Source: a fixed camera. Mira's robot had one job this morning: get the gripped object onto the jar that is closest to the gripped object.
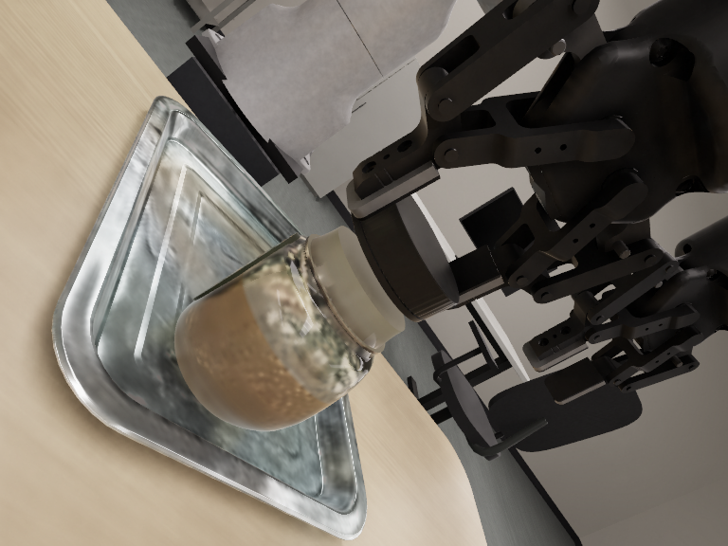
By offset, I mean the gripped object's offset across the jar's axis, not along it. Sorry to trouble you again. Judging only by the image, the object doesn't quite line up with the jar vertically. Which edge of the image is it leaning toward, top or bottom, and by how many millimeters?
Top, 3.5 mm
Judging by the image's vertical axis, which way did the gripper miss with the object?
Up
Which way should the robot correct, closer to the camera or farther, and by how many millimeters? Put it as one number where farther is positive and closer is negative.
-4.4 mm
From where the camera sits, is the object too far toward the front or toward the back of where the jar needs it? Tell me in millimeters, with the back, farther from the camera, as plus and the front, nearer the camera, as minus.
+4.4 mm
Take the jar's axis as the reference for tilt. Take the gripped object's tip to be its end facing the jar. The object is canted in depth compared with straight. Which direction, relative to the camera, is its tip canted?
Away from the camera
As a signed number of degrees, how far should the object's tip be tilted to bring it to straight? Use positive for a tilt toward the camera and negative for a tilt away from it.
+5°
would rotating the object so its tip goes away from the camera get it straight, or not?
no
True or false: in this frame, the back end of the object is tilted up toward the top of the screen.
False
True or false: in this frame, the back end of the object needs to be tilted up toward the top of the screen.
True
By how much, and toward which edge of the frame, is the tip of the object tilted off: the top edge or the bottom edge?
4° toward the top edge
